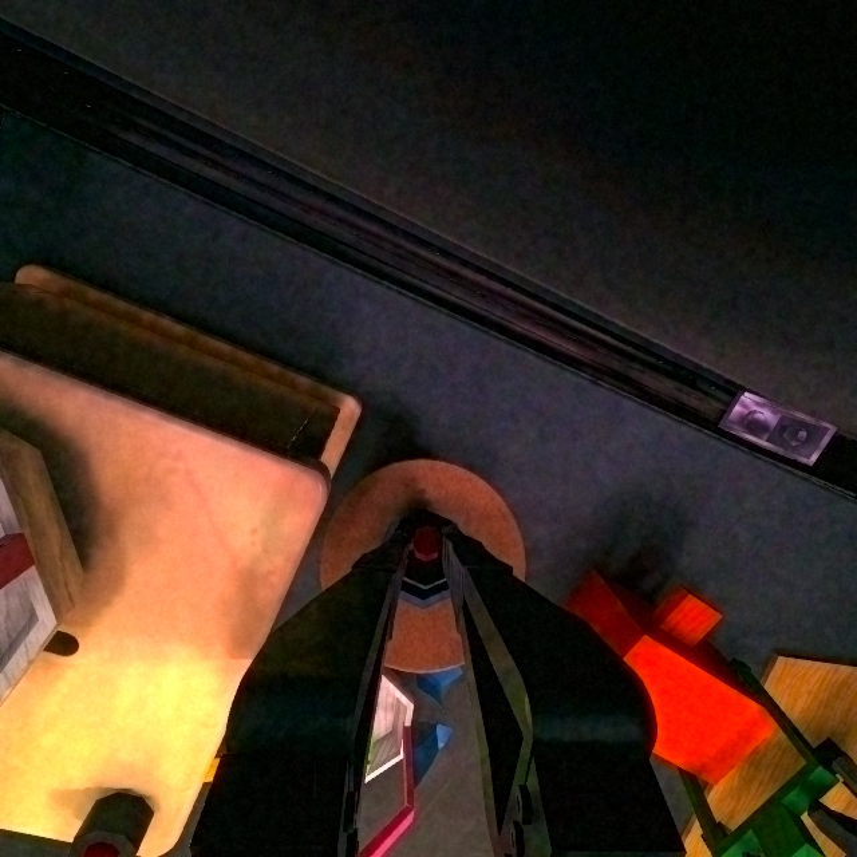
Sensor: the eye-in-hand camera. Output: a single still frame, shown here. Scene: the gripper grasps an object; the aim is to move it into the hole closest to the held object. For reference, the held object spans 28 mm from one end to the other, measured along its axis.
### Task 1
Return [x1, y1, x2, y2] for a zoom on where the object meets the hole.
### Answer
[340, 480, 500, 640]
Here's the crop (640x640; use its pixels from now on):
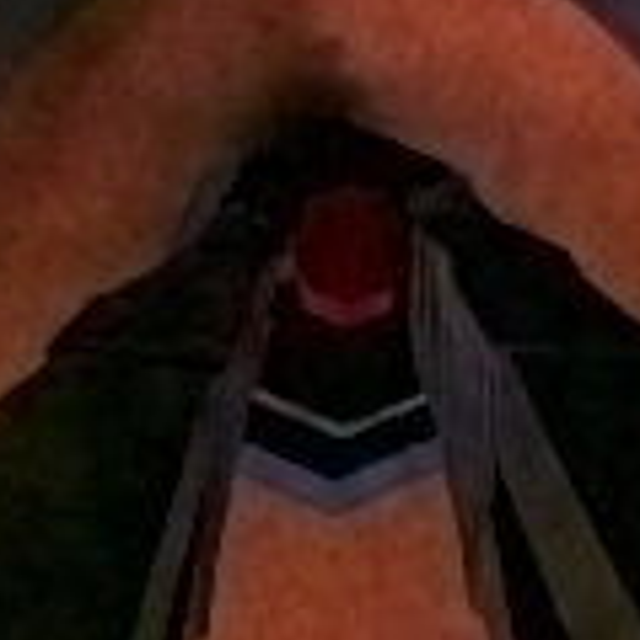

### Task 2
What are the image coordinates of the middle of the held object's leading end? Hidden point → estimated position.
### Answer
[342, 291]

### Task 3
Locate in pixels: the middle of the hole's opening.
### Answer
[335, 309]

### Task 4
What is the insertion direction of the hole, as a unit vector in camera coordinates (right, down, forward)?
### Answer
[-0.04, 0.35, 0.94]

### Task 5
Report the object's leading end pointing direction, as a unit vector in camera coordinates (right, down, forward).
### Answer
[-0.03, 0.39, 0.92]

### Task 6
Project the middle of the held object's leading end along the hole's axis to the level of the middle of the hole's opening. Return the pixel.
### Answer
[341, 292]

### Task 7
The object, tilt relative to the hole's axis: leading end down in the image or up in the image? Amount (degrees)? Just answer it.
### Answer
Down, 3°

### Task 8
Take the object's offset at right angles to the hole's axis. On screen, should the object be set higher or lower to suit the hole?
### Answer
lower

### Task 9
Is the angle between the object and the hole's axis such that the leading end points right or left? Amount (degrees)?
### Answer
Right, 1°
